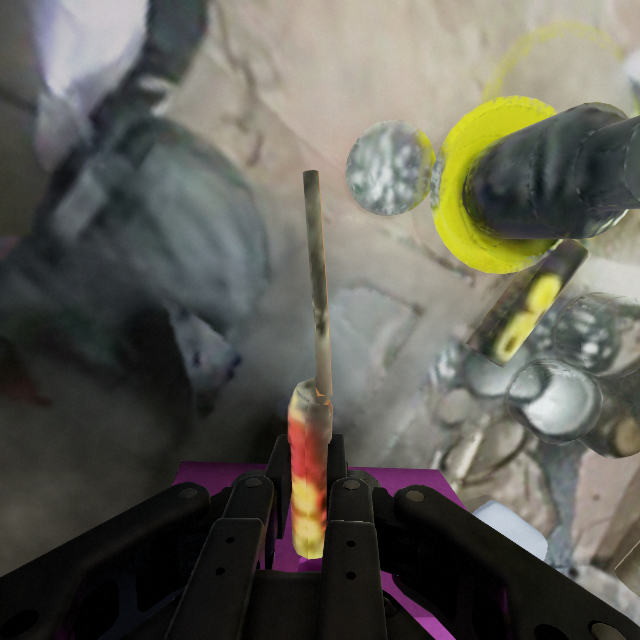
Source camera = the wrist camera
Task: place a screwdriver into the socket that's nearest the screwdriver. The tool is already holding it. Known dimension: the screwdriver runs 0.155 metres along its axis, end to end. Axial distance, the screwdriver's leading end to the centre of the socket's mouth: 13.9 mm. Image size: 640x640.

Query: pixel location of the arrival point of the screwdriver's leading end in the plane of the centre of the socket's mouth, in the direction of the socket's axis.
(309, 568)

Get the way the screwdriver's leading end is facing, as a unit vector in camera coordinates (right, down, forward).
[0.02, 0.97, 0.23]

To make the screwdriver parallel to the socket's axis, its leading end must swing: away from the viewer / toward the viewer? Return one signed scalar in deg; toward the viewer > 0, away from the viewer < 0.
3

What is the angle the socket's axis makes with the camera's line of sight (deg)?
45°

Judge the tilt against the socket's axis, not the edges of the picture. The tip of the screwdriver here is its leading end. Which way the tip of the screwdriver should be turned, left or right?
It should be turned to the left.

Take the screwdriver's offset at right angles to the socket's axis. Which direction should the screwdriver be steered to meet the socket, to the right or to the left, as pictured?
It should be steered to the right.

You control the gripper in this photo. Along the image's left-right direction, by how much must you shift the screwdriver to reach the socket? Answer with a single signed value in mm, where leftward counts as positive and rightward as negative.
-4 mm

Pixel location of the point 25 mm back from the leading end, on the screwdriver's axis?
(311, 493)

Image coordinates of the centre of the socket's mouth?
(318, 569)

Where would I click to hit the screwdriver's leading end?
(313, 542)
